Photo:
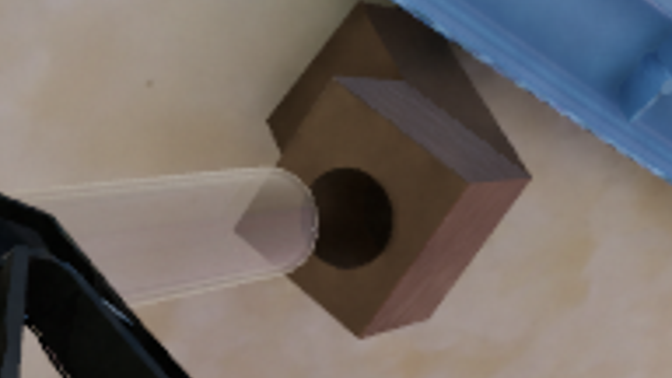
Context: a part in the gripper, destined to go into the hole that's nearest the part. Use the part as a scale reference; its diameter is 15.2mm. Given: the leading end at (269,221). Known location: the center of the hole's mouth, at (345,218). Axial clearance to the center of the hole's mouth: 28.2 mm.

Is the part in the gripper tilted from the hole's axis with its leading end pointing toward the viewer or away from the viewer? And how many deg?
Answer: 0°

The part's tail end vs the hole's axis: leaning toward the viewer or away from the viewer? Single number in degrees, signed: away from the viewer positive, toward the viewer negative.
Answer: 0

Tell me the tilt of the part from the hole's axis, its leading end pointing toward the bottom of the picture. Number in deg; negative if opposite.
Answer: -1

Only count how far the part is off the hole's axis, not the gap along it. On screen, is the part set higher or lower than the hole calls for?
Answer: higher

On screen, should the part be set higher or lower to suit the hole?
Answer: lower
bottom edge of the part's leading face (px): (276,275)
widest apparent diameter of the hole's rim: 102 px
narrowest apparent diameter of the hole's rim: 93 px
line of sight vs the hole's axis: 25°
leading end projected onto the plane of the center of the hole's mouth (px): (354,211)
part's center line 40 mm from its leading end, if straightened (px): (107,240)
